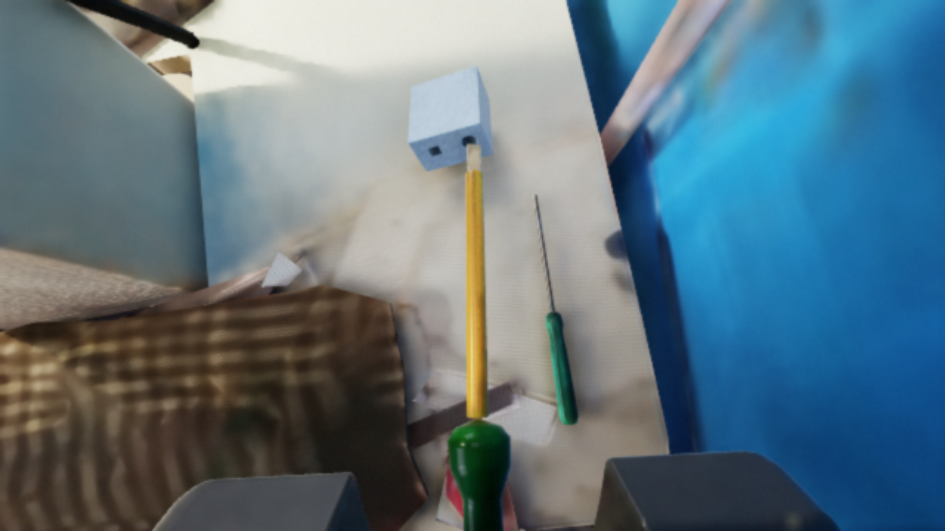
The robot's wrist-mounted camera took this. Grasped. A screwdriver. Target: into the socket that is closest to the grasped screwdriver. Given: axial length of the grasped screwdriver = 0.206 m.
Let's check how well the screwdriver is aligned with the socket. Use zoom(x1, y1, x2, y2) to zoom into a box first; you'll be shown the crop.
zoom(410, 70, 560, 220)
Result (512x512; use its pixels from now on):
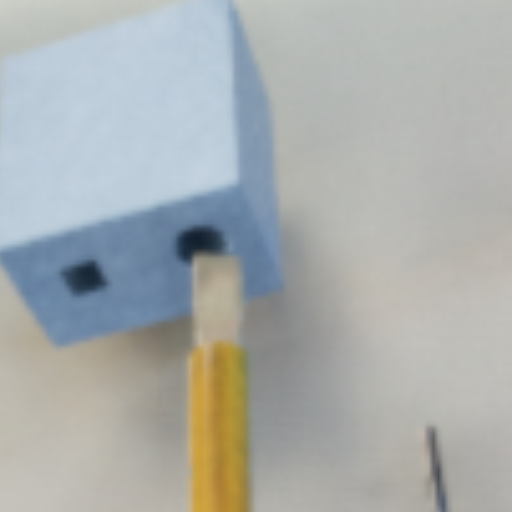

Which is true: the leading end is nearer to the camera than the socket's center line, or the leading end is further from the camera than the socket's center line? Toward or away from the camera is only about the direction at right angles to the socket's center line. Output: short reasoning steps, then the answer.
Leading end at x=217, y=256, socket at x=203, y=246
Gap along the axis ≈ 4.9 mm
Pushed straight in, it lands at x=216, y=228
Its miss has a component of 17.7 px nearer to the camera
Scale that way ≈ 5.58 px/mm
Offset = 17.7 / 5.58 = 3.2 mm
Answer: Nearer

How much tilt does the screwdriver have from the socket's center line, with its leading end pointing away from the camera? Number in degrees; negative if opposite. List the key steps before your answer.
Leading end at x=217, y=256
30 mm back along its center line: x=226, y=460
If it were straight, that would be at x=224, y=438
The difference has a component of 24.5 px further from the camera
At about 5.03 px/mm, that's 24.5 / 5.03 = 4.9 mm
Its tail end leans asin(4.9 / 30) = 9° that way, so its leading end points nearer to the camera
Answer: -9

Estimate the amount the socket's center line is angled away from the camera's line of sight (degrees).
45

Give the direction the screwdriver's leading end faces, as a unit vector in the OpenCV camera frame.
[-0.03, -0.94, 0.33]

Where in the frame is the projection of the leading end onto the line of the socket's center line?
x=203, y=274

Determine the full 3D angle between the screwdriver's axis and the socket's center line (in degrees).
9
